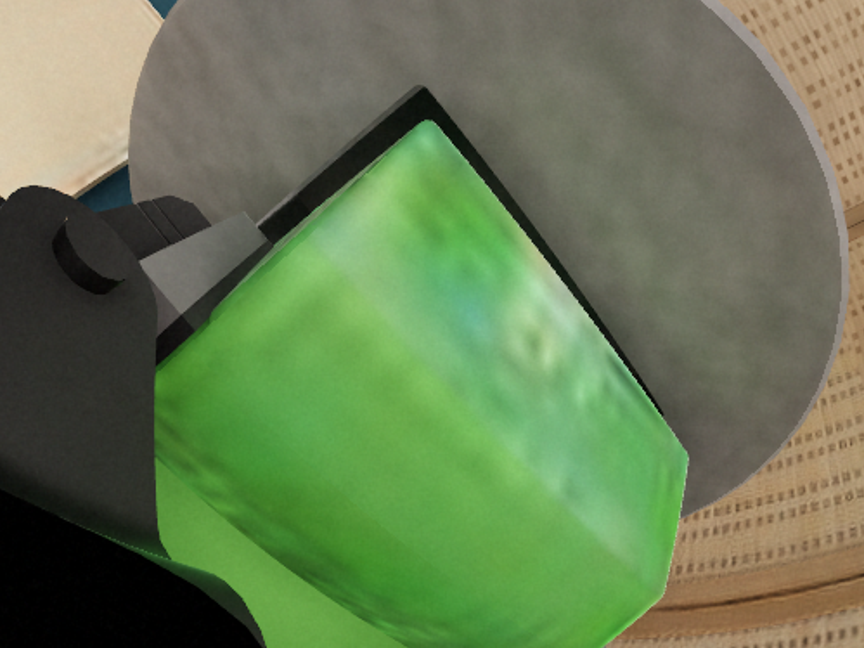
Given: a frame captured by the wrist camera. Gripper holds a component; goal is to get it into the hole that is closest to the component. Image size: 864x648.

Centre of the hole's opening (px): (413, 340)
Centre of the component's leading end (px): (431, 372)
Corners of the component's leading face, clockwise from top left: (223, 288), (432, 112), (691, 454), (428, 492)
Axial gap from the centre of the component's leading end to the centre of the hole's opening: 5 mm
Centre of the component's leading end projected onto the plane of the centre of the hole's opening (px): (442, 351)
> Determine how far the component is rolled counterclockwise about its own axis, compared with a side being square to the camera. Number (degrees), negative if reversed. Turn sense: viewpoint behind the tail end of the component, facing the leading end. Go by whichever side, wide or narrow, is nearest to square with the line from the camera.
-28
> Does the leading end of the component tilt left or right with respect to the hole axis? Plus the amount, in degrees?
1° right
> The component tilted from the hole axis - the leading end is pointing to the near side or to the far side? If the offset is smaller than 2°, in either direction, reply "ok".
Near side
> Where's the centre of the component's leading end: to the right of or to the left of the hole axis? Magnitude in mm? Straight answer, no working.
5 mm right
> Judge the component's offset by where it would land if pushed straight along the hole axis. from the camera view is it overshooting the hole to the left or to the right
to the right
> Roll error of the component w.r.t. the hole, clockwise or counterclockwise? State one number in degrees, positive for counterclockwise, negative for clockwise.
1
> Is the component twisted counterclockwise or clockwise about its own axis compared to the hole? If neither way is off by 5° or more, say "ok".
ok
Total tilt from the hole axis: 3°
